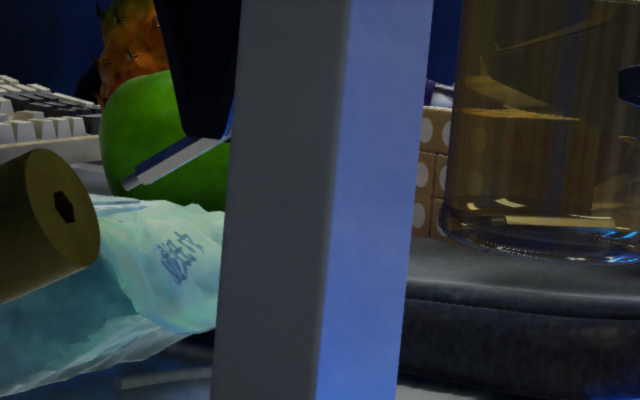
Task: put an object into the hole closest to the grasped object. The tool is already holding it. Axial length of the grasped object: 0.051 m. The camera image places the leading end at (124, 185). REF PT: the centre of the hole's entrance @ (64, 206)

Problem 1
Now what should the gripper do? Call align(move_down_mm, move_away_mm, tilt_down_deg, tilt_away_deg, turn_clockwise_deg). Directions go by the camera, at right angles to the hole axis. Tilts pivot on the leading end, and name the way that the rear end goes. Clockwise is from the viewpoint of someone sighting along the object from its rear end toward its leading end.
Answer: align(-1.3, -2.9, 5, 4, 0)
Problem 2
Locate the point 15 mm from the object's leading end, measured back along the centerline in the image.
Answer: (177, 155)
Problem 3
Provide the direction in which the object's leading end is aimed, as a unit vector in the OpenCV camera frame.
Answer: [-0.82, 0.45, 0.36]
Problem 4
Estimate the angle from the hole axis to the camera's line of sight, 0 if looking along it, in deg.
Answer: 64
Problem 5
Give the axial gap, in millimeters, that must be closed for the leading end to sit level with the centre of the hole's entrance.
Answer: 14 mm
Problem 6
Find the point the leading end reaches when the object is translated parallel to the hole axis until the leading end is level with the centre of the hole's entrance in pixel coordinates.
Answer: (71, 209)
